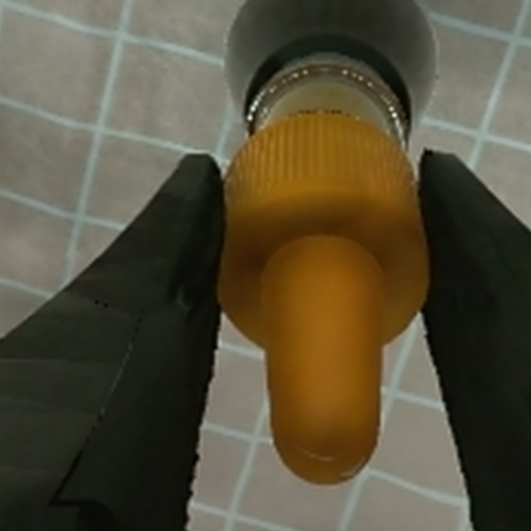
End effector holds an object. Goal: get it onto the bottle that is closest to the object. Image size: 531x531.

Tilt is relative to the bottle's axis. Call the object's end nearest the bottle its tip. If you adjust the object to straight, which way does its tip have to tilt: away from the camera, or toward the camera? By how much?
Away from the camera, 8 degrees
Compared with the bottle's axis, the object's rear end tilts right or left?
right
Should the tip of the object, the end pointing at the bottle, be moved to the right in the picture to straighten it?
Yes
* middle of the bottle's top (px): (321, 181)
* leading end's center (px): (319, 196)
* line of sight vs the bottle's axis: 26°
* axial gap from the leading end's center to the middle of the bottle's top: 5 mm
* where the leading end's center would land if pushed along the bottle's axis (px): (321, 182)
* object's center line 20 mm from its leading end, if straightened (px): (314, 267)
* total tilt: 9°
